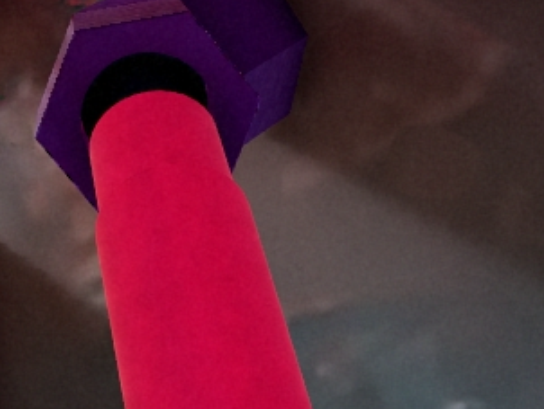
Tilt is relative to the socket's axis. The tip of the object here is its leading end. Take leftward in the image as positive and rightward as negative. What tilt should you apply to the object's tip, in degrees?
-5°
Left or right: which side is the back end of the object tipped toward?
Right
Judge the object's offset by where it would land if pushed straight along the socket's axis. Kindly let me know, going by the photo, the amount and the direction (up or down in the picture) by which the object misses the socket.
Down, 3.0 mm
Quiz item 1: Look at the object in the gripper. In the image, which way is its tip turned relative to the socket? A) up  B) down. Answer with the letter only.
A
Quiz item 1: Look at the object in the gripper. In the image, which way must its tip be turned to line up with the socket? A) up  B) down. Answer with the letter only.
B
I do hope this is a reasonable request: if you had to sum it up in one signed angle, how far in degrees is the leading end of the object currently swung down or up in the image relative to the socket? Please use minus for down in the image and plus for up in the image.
+25°
